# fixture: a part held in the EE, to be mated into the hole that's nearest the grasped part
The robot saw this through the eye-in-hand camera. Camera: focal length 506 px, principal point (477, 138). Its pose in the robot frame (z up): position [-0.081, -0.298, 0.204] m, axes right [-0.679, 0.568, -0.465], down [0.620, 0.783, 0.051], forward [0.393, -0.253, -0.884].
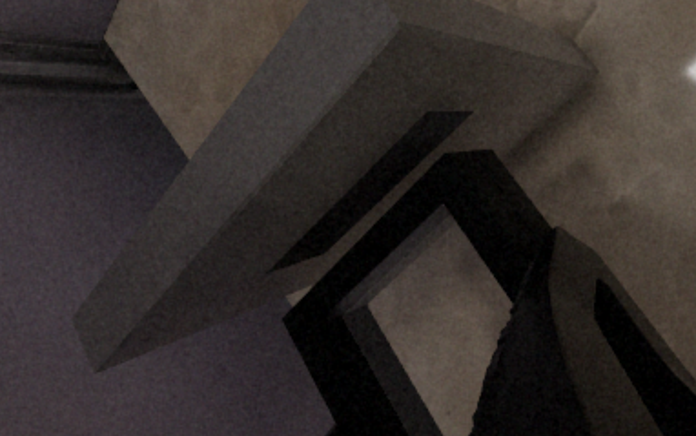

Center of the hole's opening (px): (366, 195)
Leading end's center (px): (382, 235)
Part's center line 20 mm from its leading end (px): (424, 302)
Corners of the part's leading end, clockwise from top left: (444, 150), (492, 147), (339, 295), (279, 318)
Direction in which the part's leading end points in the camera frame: [-0.57, -0.76, 0.31]
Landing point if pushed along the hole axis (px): (358, 196)
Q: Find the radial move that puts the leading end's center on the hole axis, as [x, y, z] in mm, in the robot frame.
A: [0.0, 0.0, -3.4]
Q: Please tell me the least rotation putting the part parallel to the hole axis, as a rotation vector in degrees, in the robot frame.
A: [-3, 0, -2]
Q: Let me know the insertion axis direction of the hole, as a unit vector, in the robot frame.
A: [0.00, -1.00, 0.00]
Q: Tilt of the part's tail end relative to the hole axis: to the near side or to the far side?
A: Near side
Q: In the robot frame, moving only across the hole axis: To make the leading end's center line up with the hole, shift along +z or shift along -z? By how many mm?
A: 3.4 mm -z
